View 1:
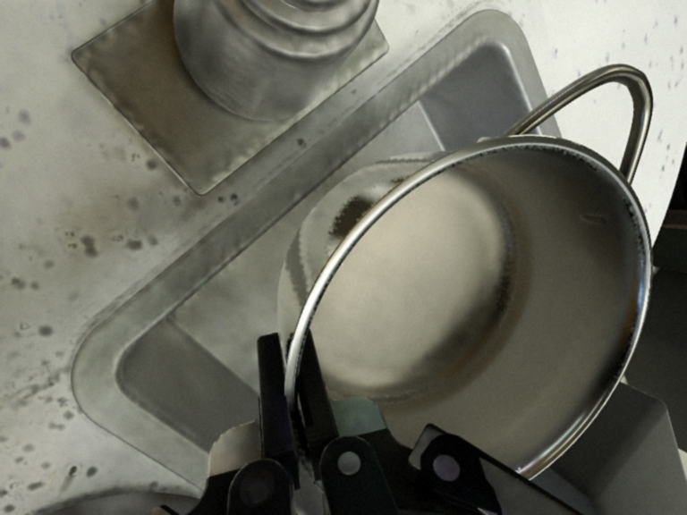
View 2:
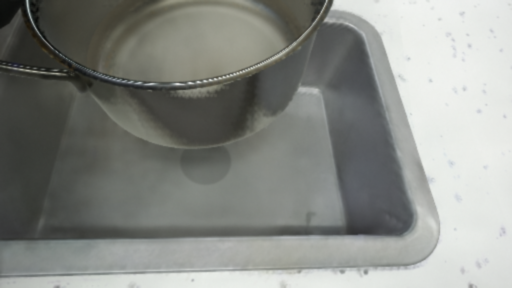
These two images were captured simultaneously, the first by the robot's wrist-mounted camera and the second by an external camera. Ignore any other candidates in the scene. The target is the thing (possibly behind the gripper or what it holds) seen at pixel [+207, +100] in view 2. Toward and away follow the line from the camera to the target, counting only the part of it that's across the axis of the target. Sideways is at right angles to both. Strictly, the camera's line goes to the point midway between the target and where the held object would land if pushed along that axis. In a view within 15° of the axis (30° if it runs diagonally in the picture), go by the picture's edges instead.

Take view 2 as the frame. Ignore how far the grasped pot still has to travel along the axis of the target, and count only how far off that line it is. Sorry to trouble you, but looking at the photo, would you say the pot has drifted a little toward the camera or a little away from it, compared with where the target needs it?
away

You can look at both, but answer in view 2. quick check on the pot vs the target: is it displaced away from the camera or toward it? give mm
away from the camera, 19.8 mm

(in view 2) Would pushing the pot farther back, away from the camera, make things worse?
Yes

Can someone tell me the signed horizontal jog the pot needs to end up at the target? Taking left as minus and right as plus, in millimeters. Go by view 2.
+3.4 mm

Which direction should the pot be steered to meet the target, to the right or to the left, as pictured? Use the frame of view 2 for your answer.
It should be steered to the right.

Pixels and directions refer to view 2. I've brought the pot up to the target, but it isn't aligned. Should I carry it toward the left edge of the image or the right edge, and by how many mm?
The right edge, 3.4 mm

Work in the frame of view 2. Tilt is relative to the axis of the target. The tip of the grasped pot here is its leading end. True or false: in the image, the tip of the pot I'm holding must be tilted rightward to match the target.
False

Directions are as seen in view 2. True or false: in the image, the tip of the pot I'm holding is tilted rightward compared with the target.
True

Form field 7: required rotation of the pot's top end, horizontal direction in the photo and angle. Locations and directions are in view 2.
Right, 8.2°
